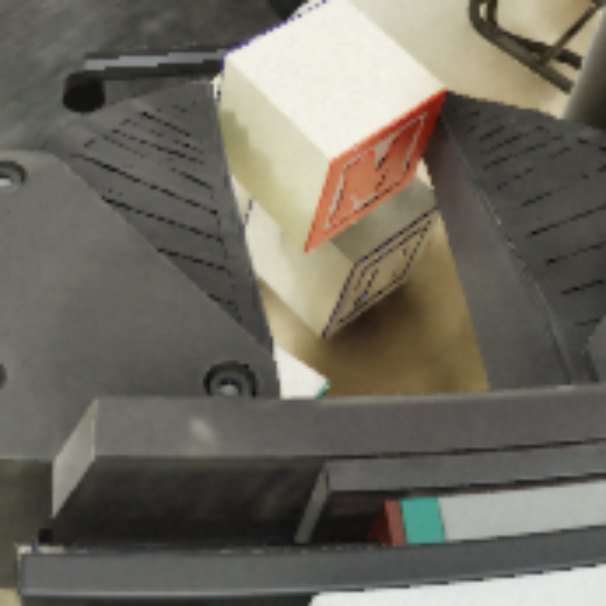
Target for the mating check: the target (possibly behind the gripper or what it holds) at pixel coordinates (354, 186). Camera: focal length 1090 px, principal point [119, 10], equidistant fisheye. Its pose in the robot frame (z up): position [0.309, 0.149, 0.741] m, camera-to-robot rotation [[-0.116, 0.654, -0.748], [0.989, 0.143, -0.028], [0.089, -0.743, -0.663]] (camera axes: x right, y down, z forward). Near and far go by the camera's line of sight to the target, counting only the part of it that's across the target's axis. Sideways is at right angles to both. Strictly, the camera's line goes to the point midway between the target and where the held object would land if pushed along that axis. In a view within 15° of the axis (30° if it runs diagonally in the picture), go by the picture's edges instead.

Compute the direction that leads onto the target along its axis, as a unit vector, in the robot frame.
[0.00, 0.00, -1.00]
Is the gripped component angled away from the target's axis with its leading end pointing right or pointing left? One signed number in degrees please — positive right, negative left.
1.8
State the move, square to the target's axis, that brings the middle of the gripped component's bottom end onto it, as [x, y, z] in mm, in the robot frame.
[-6.2, 12.0, 0.0]
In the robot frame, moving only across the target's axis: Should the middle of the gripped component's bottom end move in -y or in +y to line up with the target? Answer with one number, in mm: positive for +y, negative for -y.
12
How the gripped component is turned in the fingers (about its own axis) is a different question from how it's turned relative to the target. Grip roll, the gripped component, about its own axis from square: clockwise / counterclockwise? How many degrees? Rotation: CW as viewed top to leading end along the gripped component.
counterclockwise, 35.1°
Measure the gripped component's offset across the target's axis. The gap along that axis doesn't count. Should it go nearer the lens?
No
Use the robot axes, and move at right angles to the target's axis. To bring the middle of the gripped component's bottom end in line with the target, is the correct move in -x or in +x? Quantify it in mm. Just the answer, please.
-x, 6 mm
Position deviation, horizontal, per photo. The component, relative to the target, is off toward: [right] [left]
Left
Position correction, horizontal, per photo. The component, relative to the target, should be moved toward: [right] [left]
Right
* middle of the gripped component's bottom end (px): [310, 167]
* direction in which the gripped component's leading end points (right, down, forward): [-0.03, 0.71, 0.71]
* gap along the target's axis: 11 mm
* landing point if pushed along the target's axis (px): [299, 202]
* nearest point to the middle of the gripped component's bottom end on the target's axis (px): [367, 152]
